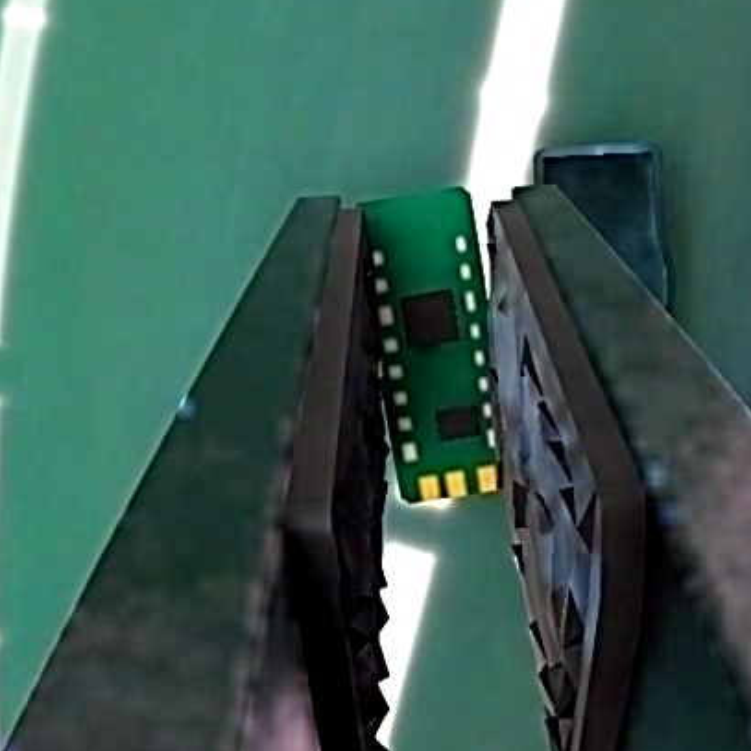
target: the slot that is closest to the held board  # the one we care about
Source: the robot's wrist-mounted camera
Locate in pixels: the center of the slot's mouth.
(603, 287)
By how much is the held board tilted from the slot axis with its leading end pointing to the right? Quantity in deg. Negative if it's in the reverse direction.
-14
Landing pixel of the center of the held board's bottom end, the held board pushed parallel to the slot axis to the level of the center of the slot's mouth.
(478, 303)
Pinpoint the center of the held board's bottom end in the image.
(434, 347)
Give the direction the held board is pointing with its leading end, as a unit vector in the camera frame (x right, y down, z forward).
[0.00, -0.03, 1.00]
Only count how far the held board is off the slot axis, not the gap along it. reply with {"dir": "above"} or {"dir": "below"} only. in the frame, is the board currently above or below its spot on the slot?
{"dir": "below"}
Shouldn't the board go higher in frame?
Yes
